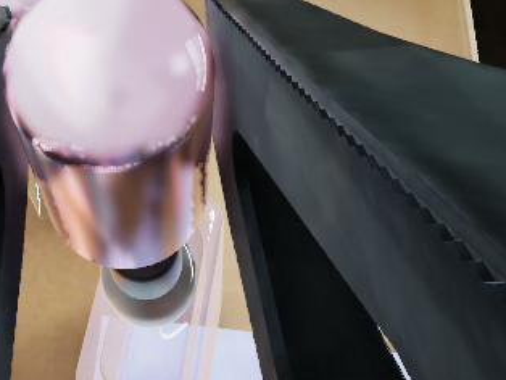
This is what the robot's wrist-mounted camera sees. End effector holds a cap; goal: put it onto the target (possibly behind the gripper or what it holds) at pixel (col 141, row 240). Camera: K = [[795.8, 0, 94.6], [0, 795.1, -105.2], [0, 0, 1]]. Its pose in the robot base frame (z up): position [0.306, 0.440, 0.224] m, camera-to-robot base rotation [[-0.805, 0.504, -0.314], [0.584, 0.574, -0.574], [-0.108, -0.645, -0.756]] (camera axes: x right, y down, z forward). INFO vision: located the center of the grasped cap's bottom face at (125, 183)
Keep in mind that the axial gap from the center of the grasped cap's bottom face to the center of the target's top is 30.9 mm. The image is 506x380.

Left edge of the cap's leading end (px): (45, 200)
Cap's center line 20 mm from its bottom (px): (114, 108)
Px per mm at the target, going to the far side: 7.0
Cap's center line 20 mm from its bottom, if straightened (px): (109, 107)
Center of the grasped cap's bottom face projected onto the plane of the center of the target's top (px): (142, 261)
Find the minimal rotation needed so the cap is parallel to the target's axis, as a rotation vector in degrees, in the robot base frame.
[1, 1, 0]
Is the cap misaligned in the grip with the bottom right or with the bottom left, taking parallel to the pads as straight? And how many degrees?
0 deg
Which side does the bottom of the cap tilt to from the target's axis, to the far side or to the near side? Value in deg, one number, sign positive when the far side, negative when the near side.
1
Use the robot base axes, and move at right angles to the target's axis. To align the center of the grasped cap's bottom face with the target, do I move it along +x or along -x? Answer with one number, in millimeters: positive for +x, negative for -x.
-1.7
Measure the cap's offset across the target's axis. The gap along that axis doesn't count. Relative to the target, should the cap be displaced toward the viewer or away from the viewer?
Away from the viewer
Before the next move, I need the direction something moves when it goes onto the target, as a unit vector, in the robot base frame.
[0.00, 0.00, -1.00]
